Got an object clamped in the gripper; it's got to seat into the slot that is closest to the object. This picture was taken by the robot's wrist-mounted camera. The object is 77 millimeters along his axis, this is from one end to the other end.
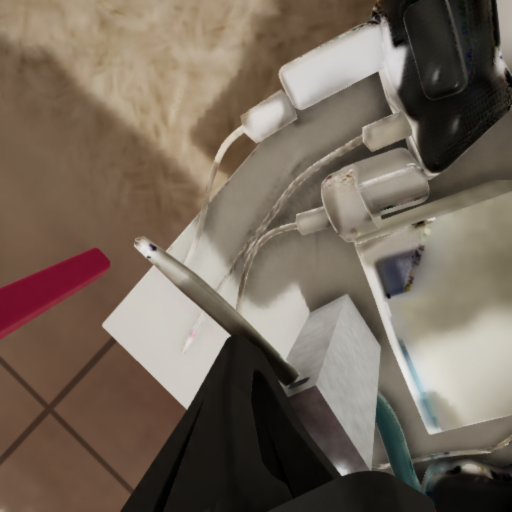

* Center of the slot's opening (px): (298,383)
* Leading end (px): (294,381)
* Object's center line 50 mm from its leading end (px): (192,288)
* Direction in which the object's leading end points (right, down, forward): [0.73, 0.68, 0.05]
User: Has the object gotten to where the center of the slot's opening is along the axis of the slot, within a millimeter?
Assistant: Yes
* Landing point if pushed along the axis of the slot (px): (294,381)
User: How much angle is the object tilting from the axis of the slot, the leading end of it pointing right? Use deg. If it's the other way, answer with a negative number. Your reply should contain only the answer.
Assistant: 15
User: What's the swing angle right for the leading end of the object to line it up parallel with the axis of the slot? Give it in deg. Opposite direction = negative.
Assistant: -15
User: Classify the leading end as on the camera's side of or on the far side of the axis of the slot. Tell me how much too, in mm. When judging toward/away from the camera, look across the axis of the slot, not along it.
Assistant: Far side, 4.2 mm
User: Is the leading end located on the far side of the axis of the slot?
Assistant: Yes
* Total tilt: 15°
